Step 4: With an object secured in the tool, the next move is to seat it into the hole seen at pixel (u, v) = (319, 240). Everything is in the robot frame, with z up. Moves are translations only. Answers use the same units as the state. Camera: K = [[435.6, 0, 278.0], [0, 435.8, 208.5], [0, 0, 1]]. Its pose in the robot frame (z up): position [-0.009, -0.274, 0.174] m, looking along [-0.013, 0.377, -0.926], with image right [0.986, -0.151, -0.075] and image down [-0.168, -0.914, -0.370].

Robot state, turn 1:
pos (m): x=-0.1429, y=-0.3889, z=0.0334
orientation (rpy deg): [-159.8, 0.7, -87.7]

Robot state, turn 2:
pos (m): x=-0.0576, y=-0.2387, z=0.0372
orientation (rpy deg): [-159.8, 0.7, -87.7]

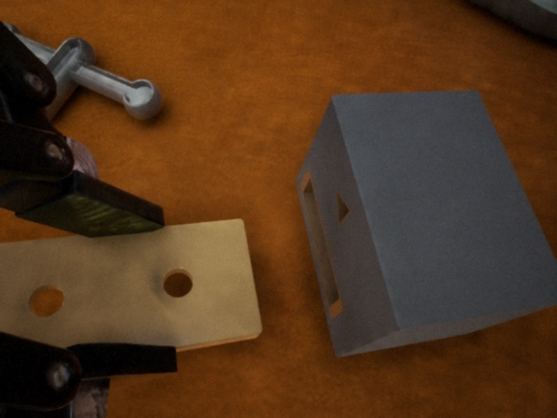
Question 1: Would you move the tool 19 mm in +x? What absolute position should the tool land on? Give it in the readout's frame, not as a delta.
x=-0.0386, y=-0.2387, z=0.0372
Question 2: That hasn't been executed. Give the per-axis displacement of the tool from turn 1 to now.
x=0.0853, y=0.1502, z=0.0038
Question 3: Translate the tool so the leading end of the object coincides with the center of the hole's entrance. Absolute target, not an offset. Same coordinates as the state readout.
x=-0.0328, y=-0.2332, z=0.0468
